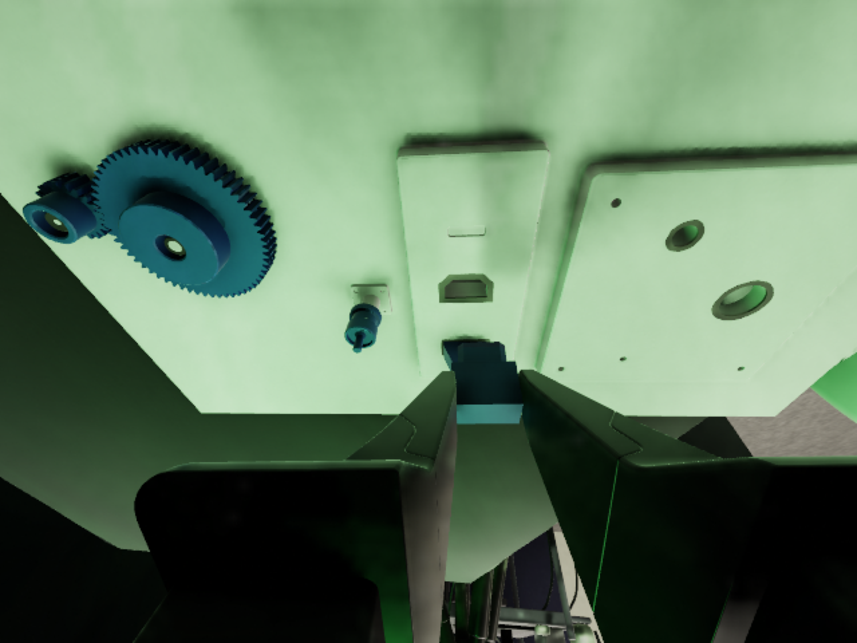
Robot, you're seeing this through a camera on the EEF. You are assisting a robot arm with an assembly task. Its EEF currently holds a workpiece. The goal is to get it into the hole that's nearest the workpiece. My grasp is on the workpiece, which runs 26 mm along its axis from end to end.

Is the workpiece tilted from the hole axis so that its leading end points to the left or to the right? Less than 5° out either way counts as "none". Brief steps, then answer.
Leading end at [480, 349]
20 mm back along its center line: [485, 397]
If it were straight, that would be at [485, 395]
The difference has a component of 0.4 px to the left
At about 3.15 px/mm, that's 0.4 / 3.15 = 0.1 mm
Its rear end leans asin(0.1 / 20) = 0° that way
=> none
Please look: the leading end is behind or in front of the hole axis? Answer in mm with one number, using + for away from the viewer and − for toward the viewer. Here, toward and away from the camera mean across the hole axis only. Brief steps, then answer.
Leading end at [480, 349], hole at [466, 289]
Gap along the axis ≈ 33.2 mm
Pushed straight in, it lands at [475, 292]
Its miss has a component of 4.7 px away from the viewer
Scale that way ≈ 1.83 px/mm
Offset = 4.7 / 1.83 = 2.6 mm
=> 2.6
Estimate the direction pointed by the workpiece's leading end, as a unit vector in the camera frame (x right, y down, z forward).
[0.04, -0.72, 0.70]
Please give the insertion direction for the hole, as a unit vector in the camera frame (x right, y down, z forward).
[0.04, -0.68, 0.74]
